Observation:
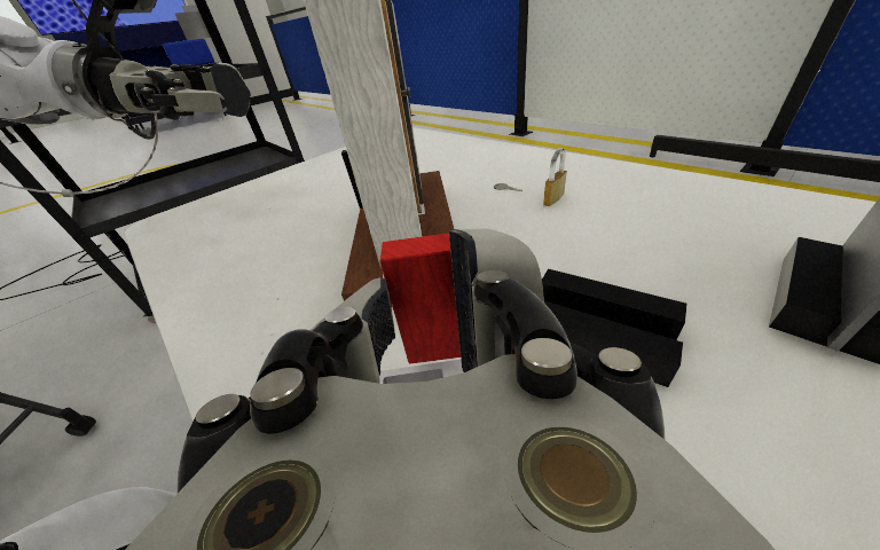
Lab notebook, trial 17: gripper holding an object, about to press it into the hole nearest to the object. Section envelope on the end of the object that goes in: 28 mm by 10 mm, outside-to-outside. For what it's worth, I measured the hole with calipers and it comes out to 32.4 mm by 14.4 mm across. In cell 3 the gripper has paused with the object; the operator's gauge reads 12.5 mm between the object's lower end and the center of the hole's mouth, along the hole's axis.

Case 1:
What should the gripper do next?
Move the object 15 mm left and 3 mm toward the camera. Then slide it straight in.
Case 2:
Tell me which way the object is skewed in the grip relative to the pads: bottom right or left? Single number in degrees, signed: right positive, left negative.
1
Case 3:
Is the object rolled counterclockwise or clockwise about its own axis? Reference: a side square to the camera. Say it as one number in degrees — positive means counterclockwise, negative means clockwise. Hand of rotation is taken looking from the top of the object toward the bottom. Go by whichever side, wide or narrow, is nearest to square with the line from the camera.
-4
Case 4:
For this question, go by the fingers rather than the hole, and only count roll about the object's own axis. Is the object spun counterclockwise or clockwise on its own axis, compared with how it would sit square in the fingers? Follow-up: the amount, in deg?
1 degree clockwise
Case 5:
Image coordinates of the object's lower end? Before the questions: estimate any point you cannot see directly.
(435, 357)
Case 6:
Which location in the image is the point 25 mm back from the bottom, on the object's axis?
(429, 323)
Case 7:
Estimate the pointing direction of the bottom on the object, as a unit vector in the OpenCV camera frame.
[0.11, 0.80, 0.60]
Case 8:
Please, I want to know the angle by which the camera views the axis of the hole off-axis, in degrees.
35
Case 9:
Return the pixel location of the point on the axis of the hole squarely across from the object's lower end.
(408, 370)
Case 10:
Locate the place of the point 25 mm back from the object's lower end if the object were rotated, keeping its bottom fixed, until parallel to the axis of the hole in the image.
(428, 324)
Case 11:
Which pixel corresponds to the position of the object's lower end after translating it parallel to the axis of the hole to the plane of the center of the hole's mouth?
(438, 372)
